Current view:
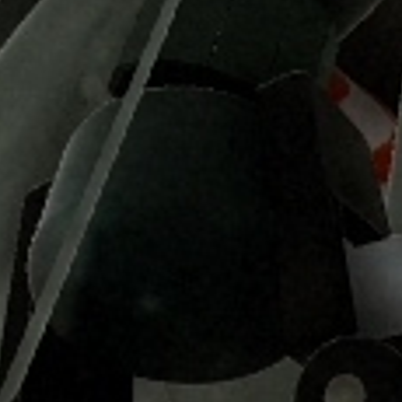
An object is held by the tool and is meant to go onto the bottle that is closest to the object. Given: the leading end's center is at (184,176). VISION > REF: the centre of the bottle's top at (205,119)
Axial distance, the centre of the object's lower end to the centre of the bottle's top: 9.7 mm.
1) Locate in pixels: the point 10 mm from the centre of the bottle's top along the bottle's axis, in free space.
(185,177)
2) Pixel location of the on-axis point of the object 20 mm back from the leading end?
(165,284)
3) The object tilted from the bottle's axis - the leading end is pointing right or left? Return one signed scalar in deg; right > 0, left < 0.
-6.6
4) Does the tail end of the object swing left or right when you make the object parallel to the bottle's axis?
left
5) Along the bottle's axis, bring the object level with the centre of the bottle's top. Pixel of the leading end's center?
(204,120)
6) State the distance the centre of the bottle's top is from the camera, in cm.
12.1 cm
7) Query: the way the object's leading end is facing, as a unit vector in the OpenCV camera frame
[0.17, -0.52, 0.84]
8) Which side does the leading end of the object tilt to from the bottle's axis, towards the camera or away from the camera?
away
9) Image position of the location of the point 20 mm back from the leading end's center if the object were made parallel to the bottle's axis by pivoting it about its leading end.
(137,306)
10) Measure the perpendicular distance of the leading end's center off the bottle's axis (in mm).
0.3 mm
